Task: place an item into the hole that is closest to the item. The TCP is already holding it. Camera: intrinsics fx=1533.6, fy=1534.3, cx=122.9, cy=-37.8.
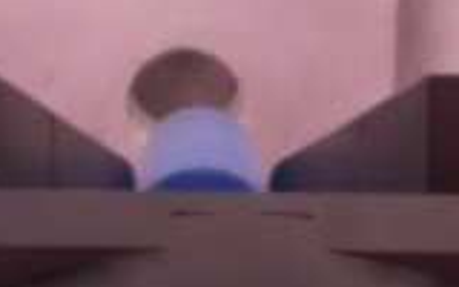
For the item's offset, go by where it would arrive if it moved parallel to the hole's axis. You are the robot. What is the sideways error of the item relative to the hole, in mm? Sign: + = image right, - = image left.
+1.7 mm
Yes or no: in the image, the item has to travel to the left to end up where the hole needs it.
Yes
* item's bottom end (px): (199, 165)
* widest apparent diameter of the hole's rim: 117 px
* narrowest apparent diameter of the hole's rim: 111 px
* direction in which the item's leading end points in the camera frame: [0.04, -0.03, 1.00]
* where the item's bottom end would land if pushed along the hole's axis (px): (196, 114)
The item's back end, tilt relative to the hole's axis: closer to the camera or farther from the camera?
closer
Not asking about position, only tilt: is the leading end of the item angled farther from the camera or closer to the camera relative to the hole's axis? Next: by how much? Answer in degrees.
farther, 12°
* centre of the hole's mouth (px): (184, 105)
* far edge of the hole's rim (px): (187, 160)
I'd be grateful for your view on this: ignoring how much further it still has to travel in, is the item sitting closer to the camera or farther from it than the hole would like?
farther
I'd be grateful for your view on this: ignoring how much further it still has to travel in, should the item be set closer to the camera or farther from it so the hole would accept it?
closer
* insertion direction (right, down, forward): [0.03, -0.25, 0.97]
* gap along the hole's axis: 19.9 mm
